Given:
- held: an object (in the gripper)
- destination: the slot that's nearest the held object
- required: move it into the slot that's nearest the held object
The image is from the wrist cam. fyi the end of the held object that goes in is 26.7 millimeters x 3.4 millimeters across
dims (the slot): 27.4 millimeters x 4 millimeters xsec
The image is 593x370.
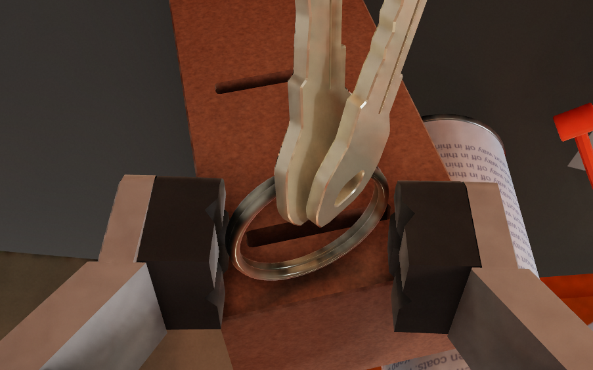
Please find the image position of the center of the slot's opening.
[319, 224]
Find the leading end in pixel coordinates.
[304, 267]
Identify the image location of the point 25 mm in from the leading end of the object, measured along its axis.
[313, 169]
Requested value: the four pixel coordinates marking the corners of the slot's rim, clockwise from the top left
[244, 231], [388, 201], [395, 218], [247, 248]
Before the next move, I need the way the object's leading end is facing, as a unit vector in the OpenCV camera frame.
[-0.06, 0.62, 0.78]
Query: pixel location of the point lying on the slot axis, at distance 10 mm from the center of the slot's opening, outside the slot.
[318, 188]
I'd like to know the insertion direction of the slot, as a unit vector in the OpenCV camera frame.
[0.04, 0.63, 0.78]
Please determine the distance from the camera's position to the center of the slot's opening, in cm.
11.9 cm
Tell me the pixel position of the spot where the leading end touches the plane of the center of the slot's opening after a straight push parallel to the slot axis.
[305, 274]
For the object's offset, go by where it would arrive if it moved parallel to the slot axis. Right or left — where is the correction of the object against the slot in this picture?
Right
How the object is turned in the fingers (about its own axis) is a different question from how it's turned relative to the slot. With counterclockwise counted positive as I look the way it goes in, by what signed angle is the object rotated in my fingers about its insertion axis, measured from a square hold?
25°
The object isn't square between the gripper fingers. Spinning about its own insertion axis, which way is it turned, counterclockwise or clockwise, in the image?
counterclockwise
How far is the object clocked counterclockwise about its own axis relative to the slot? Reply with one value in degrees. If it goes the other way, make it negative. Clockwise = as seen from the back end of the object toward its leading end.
12
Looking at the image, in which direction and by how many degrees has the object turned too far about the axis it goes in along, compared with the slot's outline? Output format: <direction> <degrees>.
counterclockwise 12
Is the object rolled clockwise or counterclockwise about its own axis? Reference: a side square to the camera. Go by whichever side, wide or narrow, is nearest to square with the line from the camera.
Counterclockwise
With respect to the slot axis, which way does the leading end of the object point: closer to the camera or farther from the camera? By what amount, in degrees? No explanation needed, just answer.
1° farther
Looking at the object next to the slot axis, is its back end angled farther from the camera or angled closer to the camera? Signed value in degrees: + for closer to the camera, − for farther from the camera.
1
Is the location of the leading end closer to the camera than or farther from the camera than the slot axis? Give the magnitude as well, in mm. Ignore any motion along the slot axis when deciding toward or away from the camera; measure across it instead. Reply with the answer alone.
10.6 mm closer
